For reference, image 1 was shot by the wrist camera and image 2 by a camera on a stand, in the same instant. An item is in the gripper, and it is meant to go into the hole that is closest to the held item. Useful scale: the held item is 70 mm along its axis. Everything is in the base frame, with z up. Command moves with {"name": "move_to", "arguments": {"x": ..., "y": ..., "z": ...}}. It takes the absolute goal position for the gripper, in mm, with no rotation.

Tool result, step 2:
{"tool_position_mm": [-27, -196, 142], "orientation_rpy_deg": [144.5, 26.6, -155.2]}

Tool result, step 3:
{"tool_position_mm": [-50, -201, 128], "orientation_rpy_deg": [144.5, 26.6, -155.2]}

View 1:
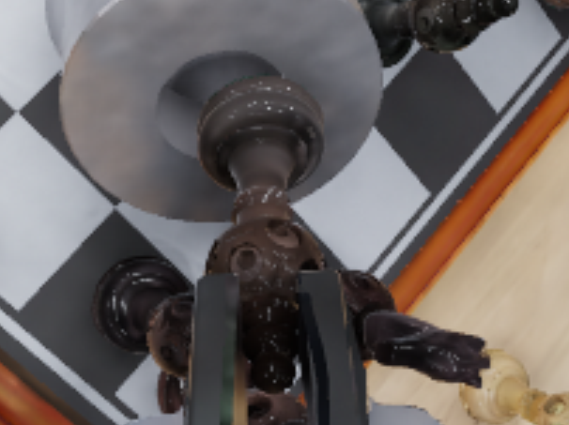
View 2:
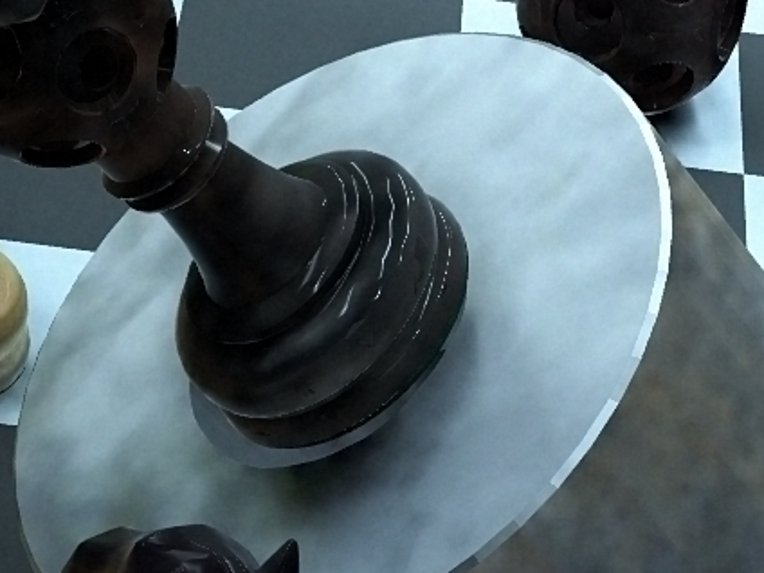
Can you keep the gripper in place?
{"name": "move_to", "arguments": {"x": -50, "y": -201, "z": 128}}

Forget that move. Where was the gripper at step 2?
[-27, -196, 142]

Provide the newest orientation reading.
[144.5, 26.6, -155.2]
